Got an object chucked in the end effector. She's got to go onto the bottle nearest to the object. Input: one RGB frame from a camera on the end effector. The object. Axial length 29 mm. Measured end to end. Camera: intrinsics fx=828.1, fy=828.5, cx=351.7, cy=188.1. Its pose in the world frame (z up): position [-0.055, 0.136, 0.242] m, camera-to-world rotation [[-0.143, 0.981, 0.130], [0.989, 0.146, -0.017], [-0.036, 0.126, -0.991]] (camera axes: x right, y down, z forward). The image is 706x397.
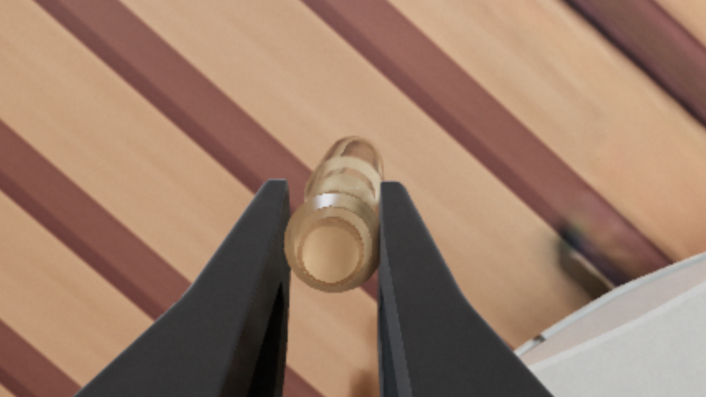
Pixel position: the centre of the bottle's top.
[342, 207]
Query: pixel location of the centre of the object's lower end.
[336, 235]
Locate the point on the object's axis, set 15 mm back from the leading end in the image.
[333, 244]
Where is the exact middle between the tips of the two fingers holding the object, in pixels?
[334, 208]
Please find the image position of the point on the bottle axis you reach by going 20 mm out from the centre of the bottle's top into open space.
[335, 229]
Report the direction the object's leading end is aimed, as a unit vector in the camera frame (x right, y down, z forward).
[0.01, -0.02, 1.00]
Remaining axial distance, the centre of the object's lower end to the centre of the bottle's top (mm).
Hard to tell from nearly end-on: about 0 to 12 mm. A side view would settle it.
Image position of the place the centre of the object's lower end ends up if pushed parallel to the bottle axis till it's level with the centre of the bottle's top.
[337, 232]
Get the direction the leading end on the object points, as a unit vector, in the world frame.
[0.11, -0.01, -0.99]
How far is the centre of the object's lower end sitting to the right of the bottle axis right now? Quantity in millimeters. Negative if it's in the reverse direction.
-1
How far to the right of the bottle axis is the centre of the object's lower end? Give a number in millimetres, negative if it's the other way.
-1
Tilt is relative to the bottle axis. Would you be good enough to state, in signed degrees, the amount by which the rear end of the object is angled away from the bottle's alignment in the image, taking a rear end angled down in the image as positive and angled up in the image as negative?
-6°
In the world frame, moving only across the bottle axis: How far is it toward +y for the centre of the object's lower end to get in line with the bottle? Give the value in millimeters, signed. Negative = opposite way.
0
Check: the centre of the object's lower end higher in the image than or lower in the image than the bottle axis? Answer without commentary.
lower
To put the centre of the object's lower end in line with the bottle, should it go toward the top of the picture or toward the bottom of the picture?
up
